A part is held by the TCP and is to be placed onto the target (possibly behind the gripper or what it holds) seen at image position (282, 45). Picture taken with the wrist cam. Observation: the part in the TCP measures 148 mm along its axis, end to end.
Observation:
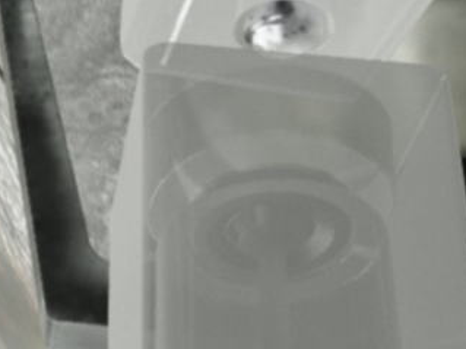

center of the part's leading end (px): [265, 150]
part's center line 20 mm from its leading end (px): [271, 250]
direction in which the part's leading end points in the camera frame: [0.03, -0.88, 0.47]
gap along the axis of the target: 1.55 cm
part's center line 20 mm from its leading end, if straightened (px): [264, 260]
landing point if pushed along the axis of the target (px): [266, 69]
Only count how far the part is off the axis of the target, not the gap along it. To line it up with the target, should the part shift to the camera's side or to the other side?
the camera's side
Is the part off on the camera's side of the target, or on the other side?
the other side
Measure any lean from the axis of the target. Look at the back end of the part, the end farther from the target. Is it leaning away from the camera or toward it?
Toward it
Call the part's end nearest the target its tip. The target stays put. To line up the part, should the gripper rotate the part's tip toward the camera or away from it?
Rotate the tip 9° toward the camera.
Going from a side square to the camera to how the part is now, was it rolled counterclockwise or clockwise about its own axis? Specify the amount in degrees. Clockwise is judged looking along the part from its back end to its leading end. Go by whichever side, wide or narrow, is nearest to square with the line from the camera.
15° clockwise
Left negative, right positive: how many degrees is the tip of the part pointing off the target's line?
-3°
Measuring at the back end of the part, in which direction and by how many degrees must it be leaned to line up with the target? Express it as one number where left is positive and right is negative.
+3°
